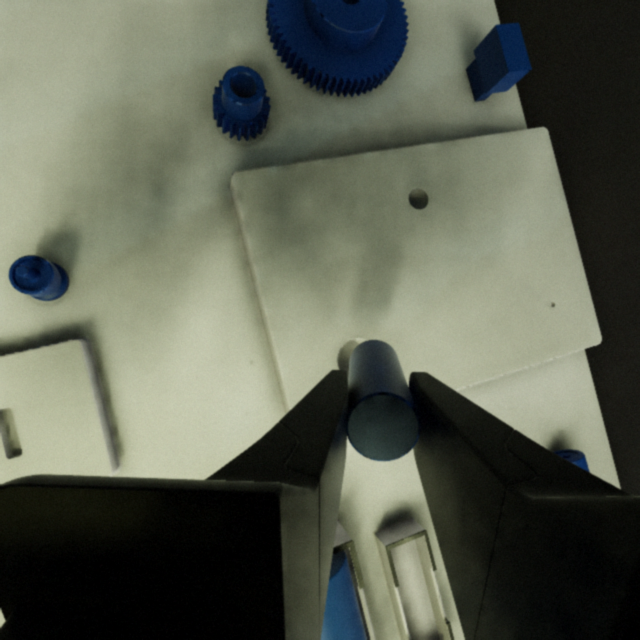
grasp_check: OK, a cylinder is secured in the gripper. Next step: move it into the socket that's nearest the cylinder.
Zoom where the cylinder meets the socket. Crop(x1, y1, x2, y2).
crop(240, 230, 540, 530)
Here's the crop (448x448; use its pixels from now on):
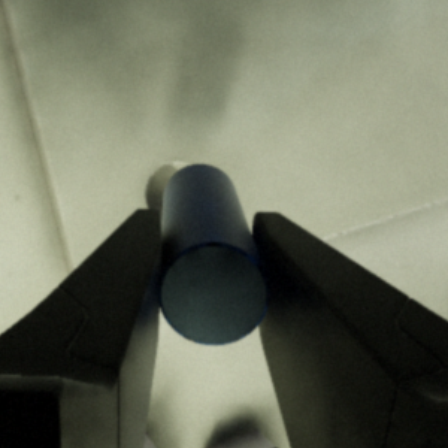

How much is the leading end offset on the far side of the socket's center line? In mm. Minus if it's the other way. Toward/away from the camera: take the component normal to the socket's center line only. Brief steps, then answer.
Leading end at [199, 198], socket at [176, 193]
Gap along the axis ≈ 27.0 mm
Pushed straight in, it lands at [162, 196]
Its miss has a component of 14.1 px nearer to the camera
Scale that way ≈ 3.61 px/mm
Offset = 14.1 / 3.61 = 3.9 mm
Answer: -3.9

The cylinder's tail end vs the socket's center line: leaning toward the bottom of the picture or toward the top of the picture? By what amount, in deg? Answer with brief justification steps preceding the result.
Leading end at [199, 198]
30 mm back along its center line: [206, 248]
If it were straight, that would be at [262, 203]
The difference has a component of 48.4 px toward the bottom of the picture
At about 5.76 px/mm, that's 48.4 / 5.76 = 8.4 mm
Its tail end leans asin(8.4 / 30) = 16° that way, so its leading end points toward the top of the picture
Answer: 16 degrees down

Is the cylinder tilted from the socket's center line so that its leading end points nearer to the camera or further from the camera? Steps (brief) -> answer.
Leading end at [199, 198]
30 mm back along its center line: [206, 248]
If it were straight, that would be at [262, 203]
The difference has a component of 47.7 px nearer to the camera
At about 5.29 px/mm, that's 47.7 / 5.29 = 9.0 mm
Its tail end leans asin(9.0 / 30) = 17° that way, so its leading end points further from the camera
Answer: further
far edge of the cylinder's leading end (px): [236, 204]
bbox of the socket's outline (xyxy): [145, 161, 205, 225]
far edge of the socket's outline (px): [206, 195]
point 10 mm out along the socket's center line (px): [189, 194]
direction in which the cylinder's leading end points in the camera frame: [0.08, -0.19, 0.98]
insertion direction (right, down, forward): [-0.24, 0.07, 0.97]
